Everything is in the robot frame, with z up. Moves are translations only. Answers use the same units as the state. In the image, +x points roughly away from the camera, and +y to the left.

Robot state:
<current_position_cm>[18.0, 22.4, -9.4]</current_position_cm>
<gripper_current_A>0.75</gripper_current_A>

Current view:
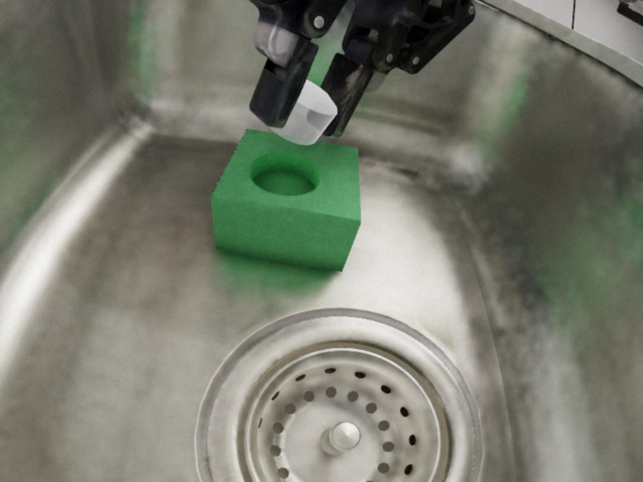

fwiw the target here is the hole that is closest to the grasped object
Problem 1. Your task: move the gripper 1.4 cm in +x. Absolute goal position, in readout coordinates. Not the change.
[19.4, 22.4, -9.4]

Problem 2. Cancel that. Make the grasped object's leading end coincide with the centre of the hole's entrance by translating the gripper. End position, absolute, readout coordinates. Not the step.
[16.7, 22.2, -11.3]

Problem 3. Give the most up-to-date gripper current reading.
0.75 A
